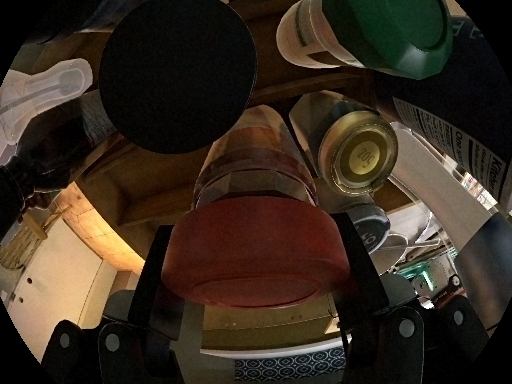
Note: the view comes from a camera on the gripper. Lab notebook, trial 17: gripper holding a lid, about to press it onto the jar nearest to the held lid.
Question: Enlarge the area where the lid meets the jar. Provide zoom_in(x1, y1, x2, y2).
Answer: zoom_in(110, 80, 350, 320)
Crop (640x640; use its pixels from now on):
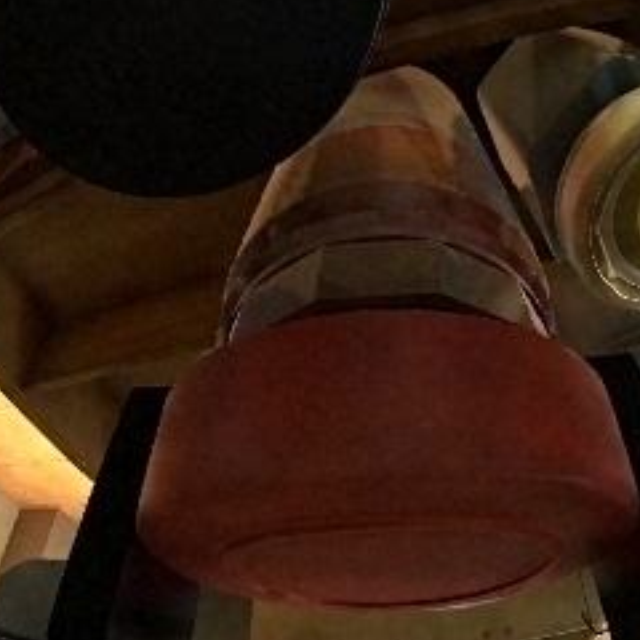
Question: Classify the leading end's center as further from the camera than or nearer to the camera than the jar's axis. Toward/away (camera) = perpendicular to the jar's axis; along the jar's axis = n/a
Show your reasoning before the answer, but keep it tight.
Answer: Leading end at (388, 460), jar at (390, 438)
Gap along the axis ≈ 5.0 mm
Pushed straight on, it lands at (387, 429)
Its miss has a component of 10.0 px nearer to the camera
Scale that way ≈ 4.56 px/mm
Offset = 10.0 / 4.56 = 2.2 mm
So: nearer
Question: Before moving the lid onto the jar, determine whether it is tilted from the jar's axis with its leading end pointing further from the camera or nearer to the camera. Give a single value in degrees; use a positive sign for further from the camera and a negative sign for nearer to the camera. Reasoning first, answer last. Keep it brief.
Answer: Leading end at (388, 460)
10 mm back along its center line: (390, 536)
If it were straight, that would be at (390, 531)
The difference has a component of 5.4 px further from the camera
At about 3.77 px/mm, that's 5.4 / 3.77 = 1.4 mm
Its back end leans asin(1.4 / 10) = 8° that way, so its leading end points nearer to the camera
So: -8
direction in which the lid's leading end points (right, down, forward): [-0.03, -0.71, 0.70]
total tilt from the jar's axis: 8°
